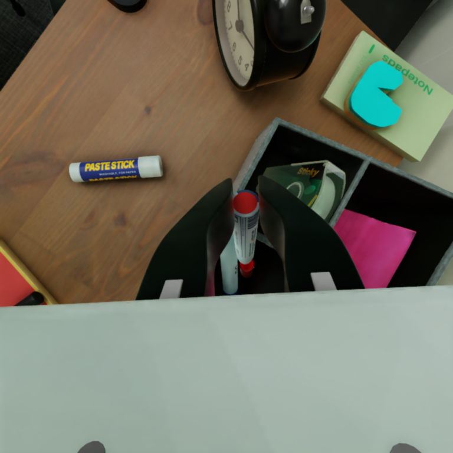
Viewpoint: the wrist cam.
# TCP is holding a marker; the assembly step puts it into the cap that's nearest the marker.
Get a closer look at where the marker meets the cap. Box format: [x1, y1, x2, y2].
[180, 230, 280, 330]
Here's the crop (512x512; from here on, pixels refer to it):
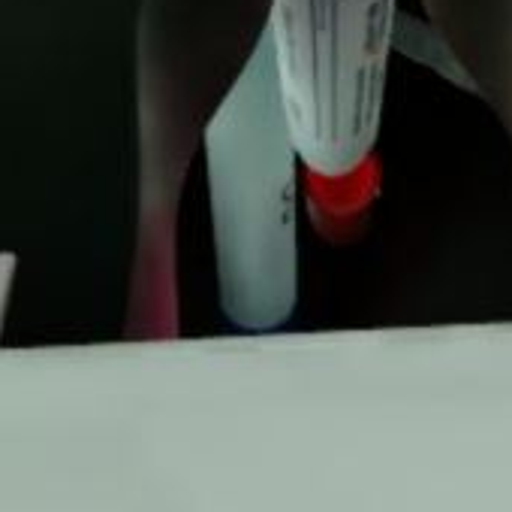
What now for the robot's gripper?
It's lined up and straight, so push it straight in.
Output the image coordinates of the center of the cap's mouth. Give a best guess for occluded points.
(340, 173)
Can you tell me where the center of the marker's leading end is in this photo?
(332, 169)
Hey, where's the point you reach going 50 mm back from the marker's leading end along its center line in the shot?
(332, 83)
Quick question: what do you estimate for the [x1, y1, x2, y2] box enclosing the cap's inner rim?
[308, 141, 373, 205]
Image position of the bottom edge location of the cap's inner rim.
(341, 205)
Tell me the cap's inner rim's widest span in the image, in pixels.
66 px
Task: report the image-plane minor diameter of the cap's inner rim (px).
64 px
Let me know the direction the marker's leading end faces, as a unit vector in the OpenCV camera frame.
[0.06, 0.38, 0.92]
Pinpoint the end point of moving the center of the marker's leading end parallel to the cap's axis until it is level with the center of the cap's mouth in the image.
(332, 171)
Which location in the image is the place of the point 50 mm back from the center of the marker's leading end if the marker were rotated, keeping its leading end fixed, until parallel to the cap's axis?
(330, 85)
